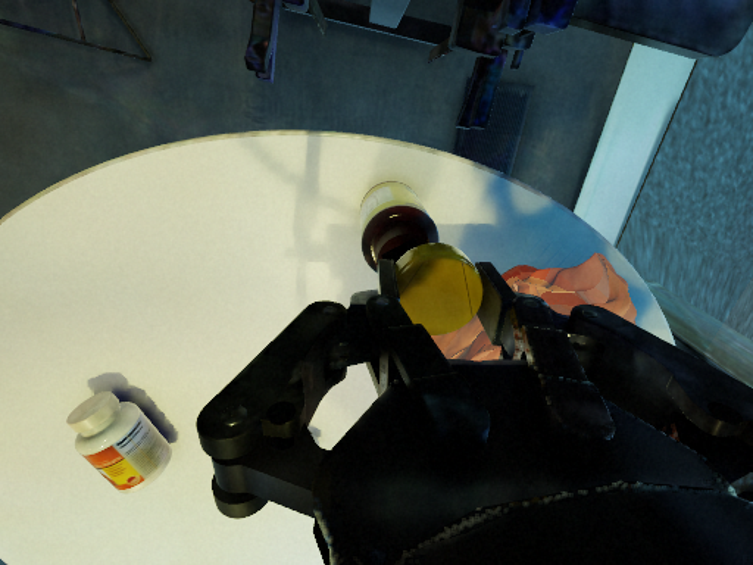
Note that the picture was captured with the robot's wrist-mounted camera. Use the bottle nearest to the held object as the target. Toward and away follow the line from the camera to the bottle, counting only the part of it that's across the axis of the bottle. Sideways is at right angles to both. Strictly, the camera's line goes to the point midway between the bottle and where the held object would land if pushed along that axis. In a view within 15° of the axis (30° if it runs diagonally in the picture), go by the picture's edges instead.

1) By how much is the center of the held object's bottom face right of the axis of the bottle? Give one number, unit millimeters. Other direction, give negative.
+8.9

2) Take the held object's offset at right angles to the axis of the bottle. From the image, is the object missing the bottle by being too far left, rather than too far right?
No

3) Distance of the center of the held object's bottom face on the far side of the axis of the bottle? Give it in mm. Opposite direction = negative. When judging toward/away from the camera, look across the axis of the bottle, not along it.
-2.2

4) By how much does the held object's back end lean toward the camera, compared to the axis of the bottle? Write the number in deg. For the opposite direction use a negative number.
-1

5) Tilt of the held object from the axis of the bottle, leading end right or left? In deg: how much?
1° right

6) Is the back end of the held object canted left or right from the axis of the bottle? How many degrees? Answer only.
1° left

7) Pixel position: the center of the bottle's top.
(405,261)

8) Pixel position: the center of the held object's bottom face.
(431,282)

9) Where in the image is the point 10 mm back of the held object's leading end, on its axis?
(435,292)

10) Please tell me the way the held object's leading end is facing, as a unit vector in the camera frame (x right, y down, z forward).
[-0.04, -0.47, 0.88]

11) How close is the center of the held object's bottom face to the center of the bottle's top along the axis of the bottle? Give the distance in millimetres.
36.4 mm

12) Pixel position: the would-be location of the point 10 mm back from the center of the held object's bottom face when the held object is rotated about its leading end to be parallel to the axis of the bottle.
(436,292)

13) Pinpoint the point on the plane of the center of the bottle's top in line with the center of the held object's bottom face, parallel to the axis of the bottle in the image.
(419,252)
